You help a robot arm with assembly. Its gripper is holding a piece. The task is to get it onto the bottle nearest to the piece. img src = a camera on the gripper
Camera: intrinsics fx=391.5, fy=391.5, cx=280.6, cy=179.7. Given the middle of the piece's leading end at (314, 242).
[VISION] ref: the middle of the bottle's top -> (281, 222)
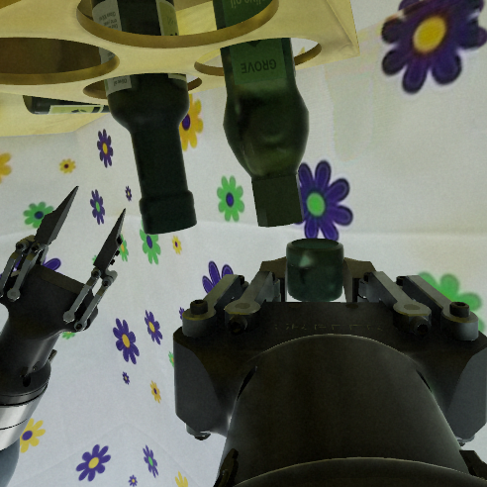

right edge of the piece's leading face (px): (343, 242)
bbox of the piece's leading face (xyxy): [286, 237, 343, 249]
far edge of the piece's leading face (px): (313, 237)
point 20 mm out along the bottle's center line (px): (287, 257)
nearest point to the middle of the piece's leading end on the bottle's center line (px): (285, 246)
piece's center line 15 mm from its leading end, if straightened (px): (318, 269)
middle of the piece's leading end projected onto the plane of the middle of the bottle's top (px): (311, 218)

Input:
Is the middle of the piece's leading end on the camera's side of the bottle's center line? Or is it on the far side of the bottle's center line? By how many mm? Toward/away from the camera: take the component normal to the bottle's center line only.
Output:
Can't tell exactly from this view: somewhere between 5.0 mm to the camera's side and 9.0 mm to the far side. I'd look again from closer, or from another side.

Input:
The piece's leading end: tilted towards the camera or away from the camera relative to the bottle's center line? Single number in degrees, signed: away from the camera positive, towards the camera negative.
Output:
-1

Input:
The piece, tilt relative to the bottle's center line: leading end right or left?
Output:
right
